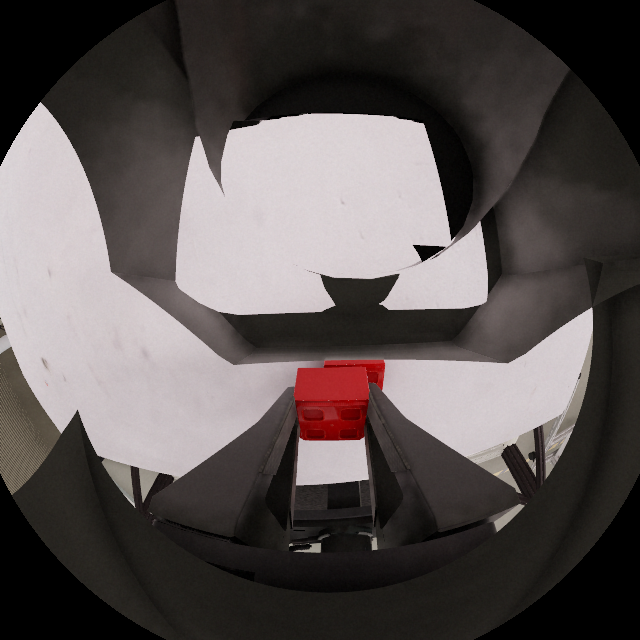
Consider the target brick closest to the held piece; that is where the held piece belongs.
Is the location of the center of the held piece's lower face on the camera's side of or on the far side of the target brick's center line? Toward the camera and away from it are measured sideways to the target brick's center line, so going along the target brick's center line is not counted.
Camera's side
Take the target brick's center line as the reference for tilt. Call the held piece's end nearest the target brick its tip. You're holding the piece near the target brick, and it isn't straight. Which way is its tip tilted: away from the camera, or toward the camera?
toward
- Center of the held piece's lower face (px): (331, 390)
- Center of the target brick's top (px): (354, 391)
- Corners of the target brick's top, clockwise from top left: (326, 369), (383, 367), (378, 409), (327, 411)
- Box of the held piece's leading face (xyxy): [297, 366, 365, 408]
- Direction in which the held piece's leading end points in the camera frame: [0.03, -0.53, 0.84]
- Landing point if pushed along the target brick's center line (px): (331, 383)
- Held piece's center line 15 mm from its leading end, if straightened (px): (331, 410)
